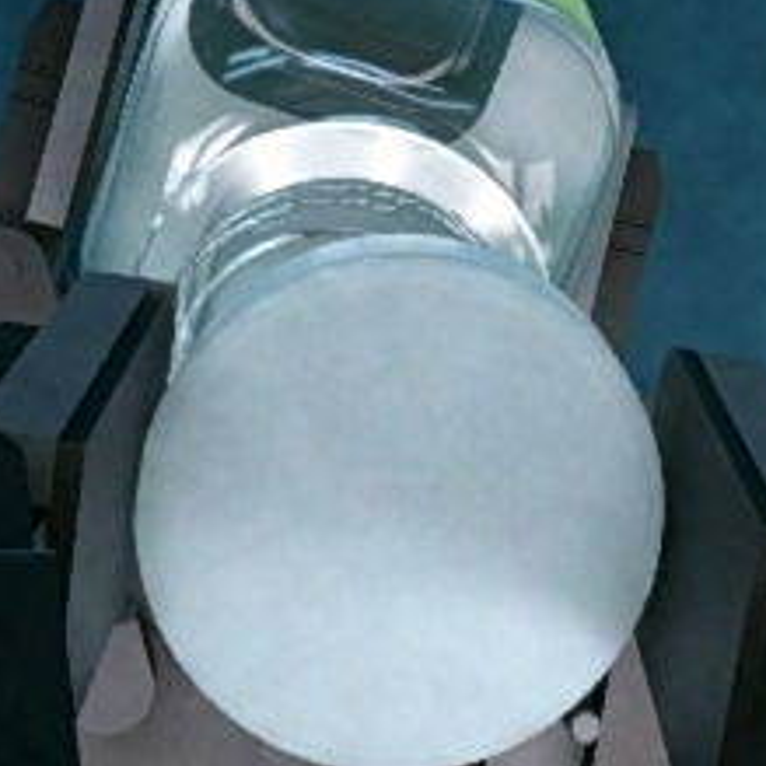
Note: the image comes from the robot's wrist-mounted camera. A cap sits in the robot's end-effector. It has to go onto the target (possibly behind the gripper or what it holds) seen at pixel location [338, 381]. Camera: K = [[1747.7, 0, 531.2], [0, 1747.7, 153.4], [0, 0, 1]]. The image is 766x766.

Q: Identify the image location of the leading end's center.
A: [400, 480]

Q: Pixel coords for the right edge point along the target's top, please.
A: [505, 387]

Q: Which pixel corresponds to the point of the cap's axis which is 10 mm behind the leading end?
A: [402, 512]

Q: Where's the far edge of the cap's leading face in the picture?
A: [389, 723]

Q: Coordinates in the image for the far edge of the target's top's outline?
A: [332, 528]

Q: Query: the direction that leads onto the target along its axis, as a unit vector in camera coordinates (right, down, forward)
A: [-0.07, -0.33, 0.94]

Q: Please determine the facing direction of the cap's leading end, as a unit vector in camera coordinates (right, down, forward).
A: [-0.09, -0.05, 0.99]

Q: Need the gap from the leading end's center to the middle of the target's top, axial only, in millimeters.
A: 31.8 mm

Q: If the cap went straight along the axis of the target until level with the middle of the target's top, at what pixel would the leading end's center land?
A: [401, 313]

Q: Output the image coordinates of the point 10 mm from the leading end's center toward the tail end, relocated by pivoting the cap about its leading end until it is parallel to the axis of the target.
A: [400, 548]

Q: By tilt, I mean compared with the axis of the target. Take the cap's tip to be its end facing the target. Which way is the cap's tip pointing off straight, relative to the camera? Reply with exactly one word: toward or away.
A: away

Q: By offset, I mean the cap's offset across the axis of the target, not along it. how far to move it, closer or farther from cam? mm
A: farther, 7.5 mm

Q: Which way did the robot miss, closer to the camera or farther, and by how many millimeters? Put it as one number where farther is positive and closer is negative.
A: -7.5 mm

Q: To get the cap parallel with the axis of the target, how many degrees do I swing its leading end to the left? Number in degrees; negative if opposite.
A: 0
